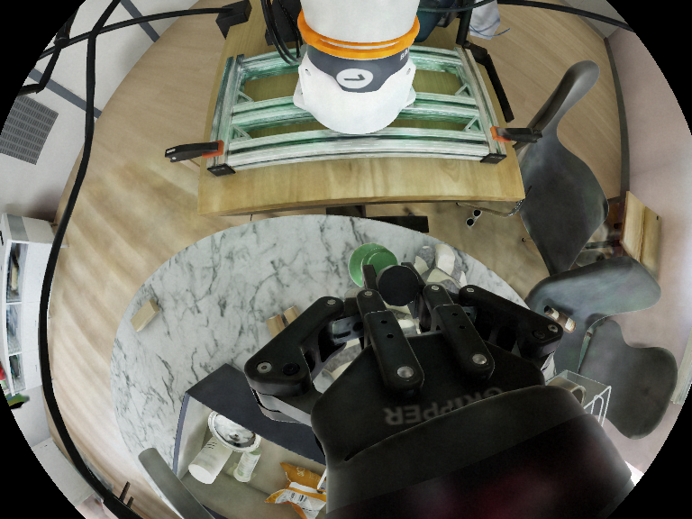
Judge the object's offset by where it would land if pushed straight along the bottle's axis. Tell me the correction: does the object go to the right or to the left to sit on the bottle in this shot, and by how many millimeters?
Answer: To the left, 2.4 millimeters
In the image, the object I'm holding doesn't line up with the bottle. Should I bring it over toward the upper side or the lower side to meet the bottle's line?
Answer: upper
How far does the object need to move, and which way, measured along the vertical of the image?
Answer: 10.4 mm toward the top
